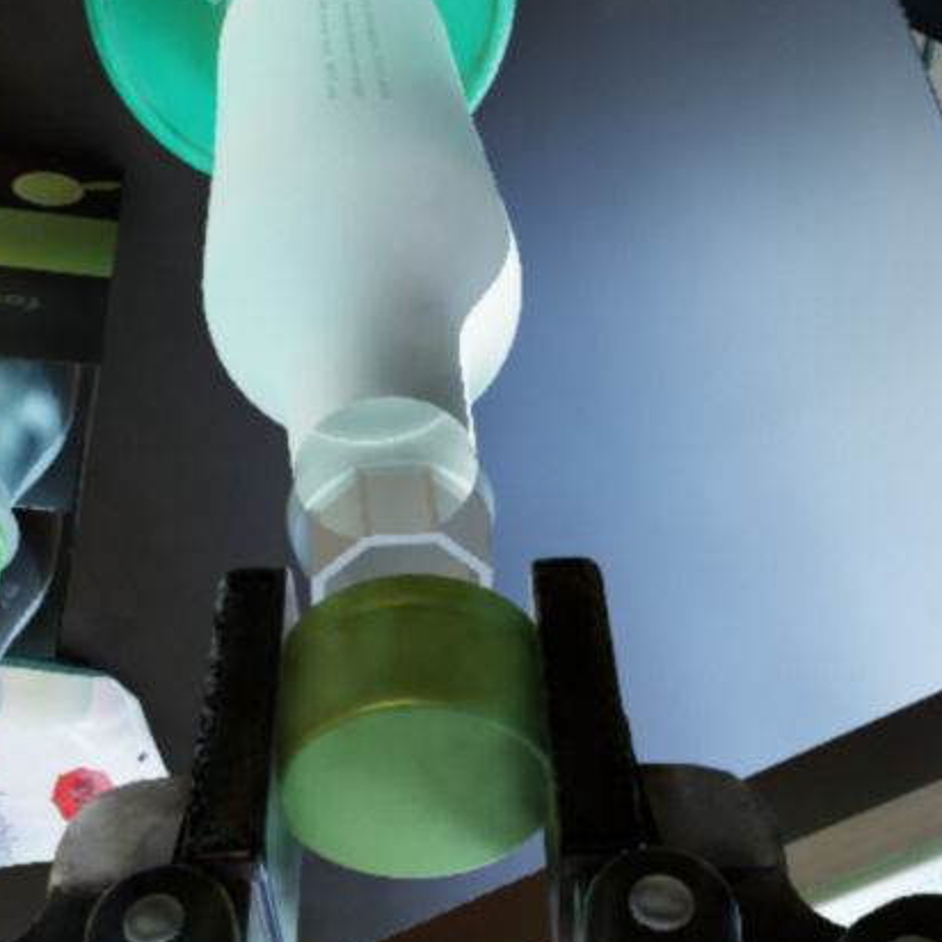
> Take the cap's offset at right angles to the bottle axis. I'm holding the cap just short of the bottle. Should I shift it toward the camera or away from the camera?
I should shift it away from the camera.

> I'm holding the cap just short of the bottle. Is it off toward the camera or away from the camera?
It's off toward the camera.

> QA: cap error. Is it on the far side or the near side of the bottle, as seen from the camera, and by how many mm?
Near side, 8.9 mm

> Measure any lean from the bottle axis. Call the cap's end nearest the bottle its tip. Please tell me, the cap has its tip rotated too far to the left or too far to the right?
Too far to the right.
